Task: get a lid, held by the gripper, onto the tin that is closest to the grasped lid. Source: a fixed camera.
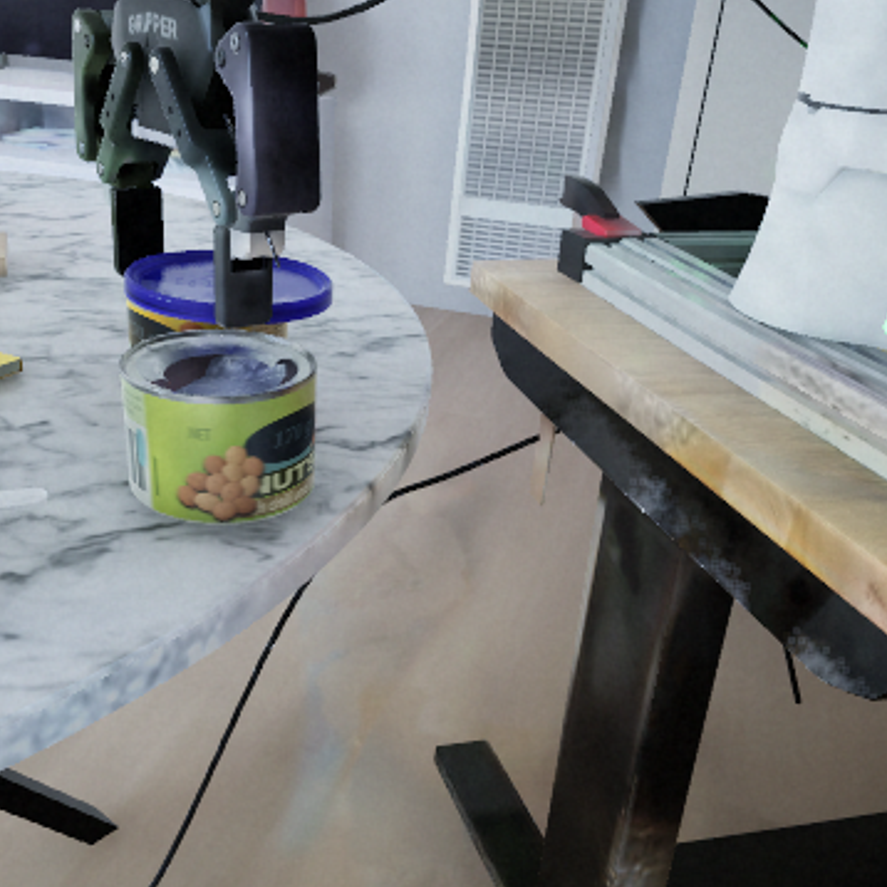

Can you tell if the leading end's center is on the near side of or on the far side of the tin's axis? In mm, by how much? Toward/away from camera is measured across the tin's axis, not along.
Can't tell exactly from this view: probably between 11.0 mm to the near side and 3.0 mm to the far side. I'd look again from closer, or from another side.
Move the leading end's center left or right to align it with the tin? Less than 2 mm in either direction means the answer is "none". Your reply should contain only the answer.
Left
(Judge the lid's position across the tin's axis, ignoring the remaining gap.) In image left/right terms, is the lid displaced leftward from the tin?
No
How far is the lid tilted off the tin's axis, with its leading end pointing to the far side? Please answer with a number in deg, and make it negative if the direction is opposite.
0
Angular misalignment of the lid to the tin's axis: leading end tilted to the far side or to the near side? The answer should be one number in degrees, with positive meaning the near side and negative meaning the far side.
0
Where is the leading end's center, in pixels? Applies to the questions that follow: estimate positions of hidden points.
(229, 293)
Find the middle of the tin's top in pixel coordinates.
(219, 360)
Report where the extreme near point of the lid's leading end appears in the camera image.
(230, 325)
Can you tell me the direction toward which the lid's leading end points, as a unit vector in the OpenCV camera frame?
[-0.08, 0.88, 0.47]
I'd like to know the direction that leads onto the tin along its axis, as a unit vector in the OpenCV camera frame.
[-0.04, 0.88, 0.48]
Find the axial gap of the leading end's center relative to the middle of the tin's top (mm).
29.6
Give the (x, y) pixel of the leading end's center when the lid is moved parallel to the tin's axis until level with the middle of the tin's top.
(230, 359)
